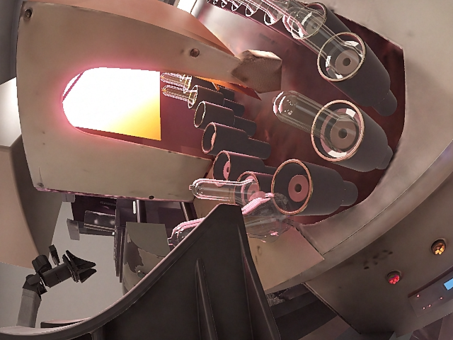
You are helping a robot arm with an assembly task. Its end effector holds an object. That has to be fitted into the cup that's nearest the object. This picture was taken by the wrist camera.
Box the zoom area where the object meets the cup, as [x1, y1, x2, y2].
[80, 60, 310, 290]
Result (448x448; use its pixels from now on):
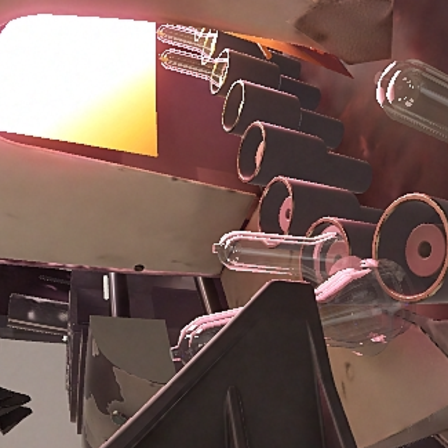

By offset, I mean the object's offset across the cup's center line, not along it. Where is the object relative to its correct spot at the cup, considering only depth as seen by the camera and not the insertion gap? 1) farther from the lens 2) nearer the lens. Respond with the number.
2

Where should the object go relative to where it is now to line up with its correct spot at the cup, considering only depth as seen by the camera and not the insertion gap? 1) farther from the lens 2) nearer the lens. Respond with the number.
1

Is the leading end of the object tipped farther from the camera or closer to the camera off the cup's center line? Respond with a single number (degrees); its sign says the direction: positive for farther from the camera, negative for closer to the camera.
-1

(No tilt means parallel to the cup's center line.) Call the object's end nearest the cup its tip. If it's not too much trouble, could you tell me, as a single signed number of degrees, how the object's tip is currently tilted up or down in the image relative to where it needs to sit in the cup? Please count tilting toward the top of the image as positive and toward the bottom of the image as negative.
+14°

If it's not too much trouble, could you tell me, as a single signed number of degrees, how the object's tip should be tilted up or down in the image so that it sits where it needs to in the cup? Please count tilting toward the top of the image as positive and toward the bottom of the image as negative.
-14°

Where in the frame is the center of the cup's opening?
(408, 248)

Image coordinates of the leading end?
(388, 297)

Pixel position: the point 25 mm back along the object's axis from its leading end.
(324, 316)

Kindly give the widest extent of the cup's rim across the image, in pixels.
96

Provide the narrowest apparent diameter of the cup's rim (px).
70

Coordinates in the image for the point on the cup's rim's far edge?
(375, 248)

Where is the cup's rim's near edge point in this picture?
(446, 247)

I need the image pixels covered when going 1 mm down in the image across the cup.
2.9

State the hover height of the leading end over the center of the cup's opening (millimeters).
12.7

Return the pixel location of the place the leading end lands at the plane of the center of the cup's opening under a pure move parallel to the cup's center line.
(414, 297)

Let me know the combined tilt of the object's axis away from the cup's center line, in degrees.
14
